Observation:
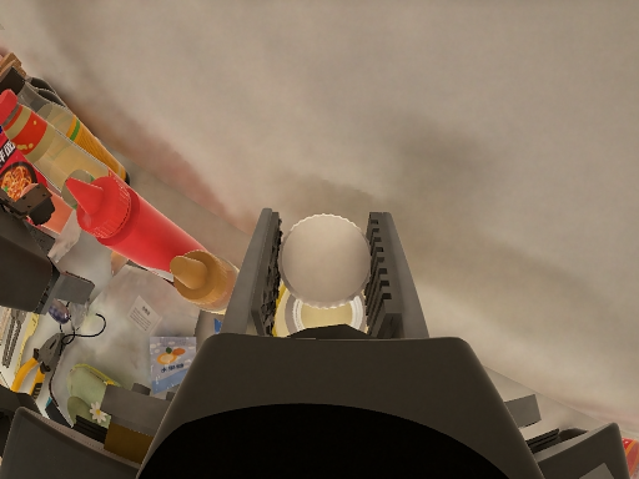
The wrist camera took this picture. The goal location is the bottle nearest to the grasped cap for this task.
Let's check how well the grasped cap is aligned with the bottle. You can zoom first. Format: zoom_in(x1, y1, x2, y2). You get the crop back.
zoom_in(180, 130, 430, 380)
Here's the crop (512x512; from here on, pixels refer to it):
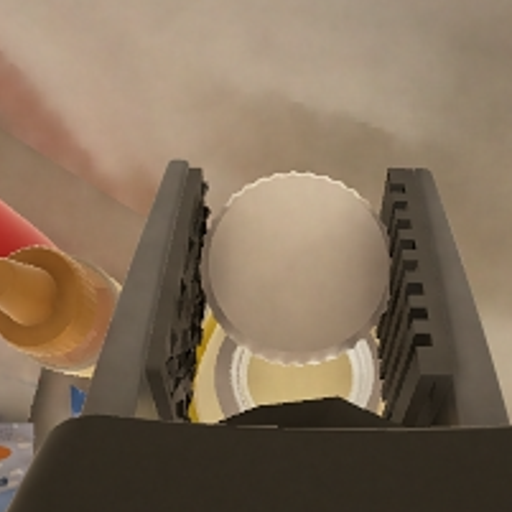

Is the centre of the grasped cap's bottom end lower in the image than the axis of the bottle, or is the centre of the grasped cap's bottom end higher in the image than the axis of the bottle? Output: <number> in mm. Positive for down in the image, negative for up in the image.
-15.9

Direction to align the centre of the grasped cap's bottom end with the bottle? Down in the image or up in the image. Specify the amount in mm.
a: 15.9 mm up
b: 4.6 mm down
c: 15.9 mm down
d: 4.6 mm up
c

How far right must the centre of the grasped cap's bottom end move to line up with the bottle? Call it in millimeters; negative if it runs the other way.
1.7

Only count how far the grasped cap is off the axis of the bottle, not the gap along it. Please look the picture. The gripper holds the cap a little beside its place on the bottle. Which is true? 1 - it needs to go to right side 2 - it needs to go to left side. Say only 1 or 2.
1
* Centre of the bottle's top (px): (303,372)
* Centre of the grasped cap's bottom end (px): (295,280)
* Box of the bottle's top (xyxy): [232, 303, 373, 443]
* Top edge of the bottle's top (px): (303,302)
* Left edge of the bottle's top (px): (232,372)
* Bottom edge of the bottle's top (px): (303,443)
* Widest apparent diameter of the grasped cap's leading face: 173 px
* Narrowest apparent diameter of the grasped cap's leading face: 168 px
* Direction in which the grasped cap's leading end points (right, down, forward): [-0.02, 0.27, 0.96]

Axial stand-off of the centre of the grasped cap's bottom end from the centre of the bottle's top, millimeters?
Can't tell exactly from nearly end-on: roughly 0 to 7 mm. A side view would settle it.
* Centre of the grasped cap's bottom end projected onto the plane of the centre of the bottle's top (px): (294,285)
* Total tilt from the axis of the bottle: 2 degrees
